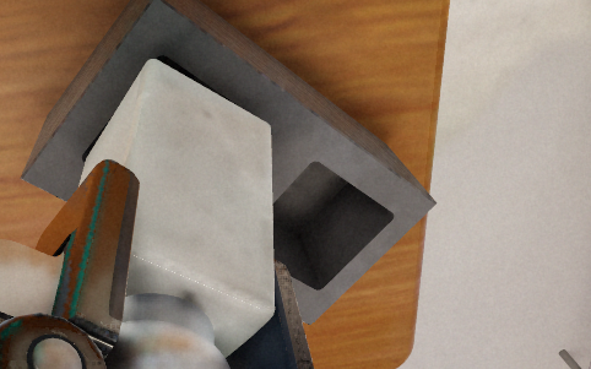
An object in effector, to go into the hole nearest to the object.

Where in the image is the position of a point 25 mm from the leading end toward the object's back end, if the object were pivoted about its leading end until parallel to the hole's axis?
(183, 198)

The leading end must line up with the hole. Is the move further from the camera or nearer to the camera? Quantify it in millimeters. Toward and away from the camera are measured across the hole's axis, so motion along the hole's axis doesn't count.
2.3 mm further

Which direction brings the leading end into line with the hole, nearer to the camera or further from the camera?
Further

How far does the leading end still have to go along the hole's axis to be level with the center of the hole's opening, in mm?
4.0 mm

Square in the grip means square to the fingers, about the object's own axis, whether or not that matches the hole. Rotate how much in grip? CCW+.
-6°

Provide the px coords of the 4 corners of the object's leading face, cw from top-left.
(150, 54), (273, 125), (200, 216), (84, 161)

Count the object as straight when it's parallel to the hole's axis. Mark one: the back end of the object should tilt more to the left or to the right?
right

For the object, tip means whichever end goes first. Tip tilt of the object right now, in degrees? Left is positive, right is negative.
-7°

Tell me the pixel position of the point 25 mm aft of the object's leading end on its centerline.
(169, 205)

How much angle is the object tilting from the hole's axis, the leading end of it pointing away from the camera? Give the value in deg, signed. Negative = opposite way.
-4

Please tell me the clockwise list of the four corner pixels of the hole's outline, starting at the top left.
(160, 52), (271, 128), (190, 221), (78, 159)

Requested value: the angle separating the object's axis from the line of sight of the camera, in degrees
32

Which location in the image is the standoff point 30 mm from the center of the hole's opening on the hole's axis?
(183, 210)

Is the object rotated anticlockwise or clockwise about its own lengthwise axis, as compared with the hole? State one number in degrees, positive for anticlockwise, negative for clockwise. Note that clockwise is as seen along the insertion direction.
6

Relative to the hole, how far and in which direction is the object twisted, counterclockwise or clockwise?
It's twisted 6° counterclockwise.

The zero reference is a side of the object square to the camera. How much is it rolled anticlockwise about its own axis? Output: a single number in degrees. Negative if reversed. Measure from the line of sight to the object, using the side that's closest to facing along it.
-24

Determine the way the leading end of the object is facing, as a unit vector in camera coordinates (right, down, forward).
[-0.05, -0.50, 0.87]

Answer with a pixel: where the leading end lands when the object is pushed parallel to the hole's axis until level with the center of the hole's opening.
(177, 136)

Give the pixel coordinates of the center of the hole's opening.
(177, 144)
